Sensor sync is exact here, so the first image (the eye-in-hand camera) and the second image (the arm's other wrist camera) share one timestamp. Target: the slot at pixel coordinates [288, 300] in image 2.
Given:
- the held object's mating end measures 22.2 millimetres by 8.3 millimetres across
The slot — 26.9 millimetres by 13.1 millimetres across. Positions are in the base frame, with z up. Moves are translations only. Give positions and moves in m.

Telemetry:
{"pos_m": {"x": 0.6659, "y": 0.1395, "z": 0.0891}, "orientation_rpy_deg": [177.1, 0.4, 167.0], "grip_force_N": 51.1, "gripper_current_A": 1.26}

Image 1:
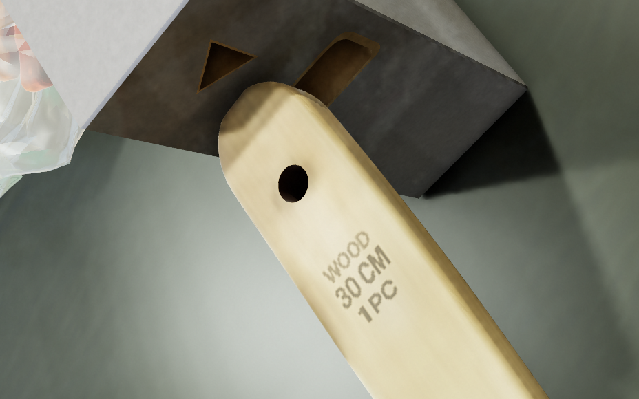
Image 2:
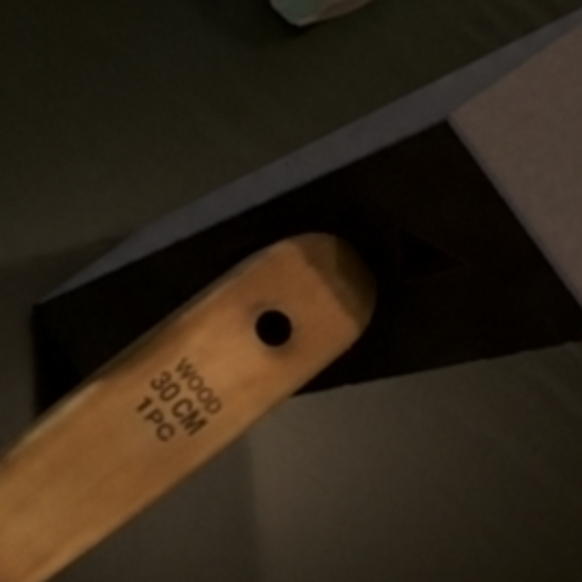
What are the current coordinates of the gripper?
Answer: {"x": 0.6659, "y": 0.1395, "z": 0.0891}
